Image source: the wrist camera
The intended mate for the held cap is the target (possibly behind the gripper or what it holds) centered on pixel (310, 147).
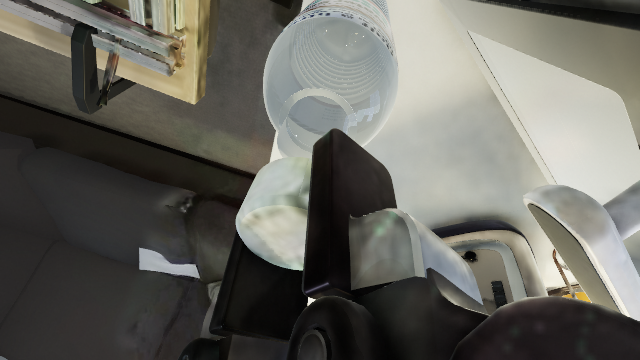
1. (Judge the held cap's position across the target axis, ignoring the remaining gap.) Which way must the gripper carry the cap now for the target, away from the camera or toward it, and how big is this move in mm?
Away from the camera, 2.7 mm.
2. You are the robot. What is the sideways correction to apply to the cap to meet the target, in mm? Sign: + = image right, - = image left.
-2.2 mm
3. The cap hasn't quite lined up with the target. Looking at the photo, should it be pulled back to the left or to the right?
It should be pulled back to the left.
